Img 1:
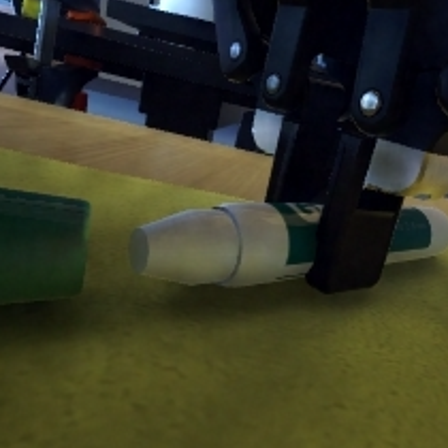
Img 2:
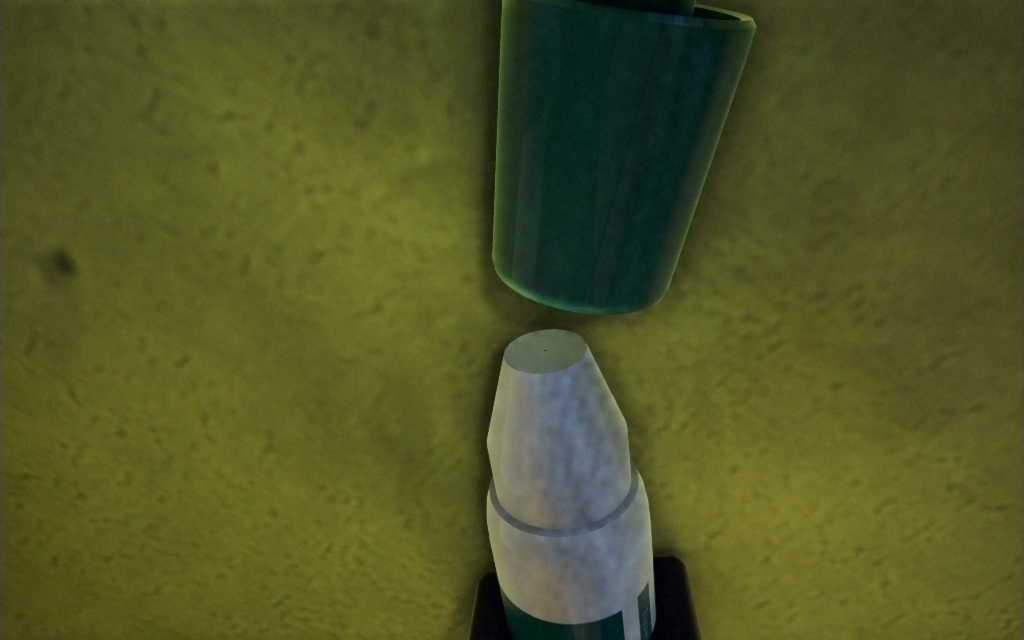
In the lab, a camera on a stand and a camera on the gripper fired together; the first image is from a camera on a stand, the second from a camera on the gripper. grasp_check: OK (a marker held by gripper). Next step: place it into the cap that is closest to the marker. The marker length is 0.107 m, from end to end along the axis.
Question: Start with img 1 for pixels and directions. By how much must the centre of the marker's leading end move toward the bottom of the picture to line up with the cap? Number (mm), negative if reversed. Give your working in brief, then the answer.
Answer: Leading end at (138, 250), cap at (84, 247)
Gap along the axis ≈ 8.2 mm
Pushed straight in, it lands at (84, 249)
Its miss has a component of 1.2 px toward the bottom of the picture
Scale that way ≈ 6.11 px/mm
Offset = 1.2 / 6.11 = 0.2 mm
Answer: -0.2
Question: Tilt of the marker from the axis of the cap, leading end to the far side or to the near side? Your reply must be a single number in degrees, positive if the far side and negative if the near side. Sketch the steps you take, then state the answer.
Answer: Leading end at (138, 250)
50 mm back along its center line: (327, 238)
If it were straight, that would be at (361, 256)
The difference has a component of 28.9 px to the far side
At about 2.4 px/mm, that's 28.9 / 2.4 = 12.0 mm
Its tail end leans asin(12.0 / 50) = 14° that way, so its leading end points to the near side
Answer: -14
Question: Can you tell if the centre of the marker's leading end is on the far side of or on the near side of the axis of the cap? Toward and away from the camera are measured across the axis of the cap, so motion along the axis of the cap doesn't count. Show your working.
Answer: Img 1: leading end at (138, 250), cap at (84, 247)
Img 2: leading end at (545, 350), cap at (579, 273)
Let g be the gap along the axis, d the offset away from img 1's camera, and s the offset downward in img 1
s ≈ 0.2 mm
In img 1 it looks 8.3 mm out along the axis: 1.0 g - 0.07 d = 8.3
In img 2 it looks -1.9 mm across the axis (right is positive): 0.88 d - 0.48 s = -1.9
Solving: g = 8.2 mm, d = -2.0 mm
Answer: near side
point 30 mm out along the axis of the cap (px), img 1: (248, 252)
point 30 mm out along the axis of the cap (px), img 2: (534, 516)
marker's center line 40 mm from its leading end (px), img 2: (583, 627)
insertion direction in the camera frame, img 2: [0.12, -0.87, -0.48]
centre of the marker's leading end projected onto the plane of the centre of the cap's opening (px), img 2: (558, 273)
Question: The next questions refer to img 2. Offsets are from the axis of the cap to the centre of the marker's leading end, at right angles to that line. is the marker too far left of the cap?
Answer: yes
